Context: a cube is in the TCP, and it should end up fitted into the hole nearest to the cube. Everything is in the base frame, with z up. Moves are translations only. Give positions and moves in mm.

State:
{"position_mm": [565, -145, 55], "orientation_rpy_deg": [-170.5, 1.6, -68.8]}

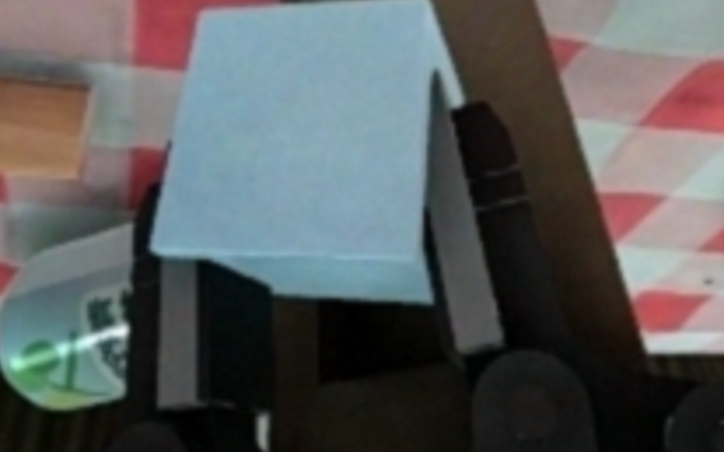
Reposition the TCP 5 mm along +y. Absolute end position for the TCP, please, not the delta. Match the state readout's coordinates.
[565, -140, 55]
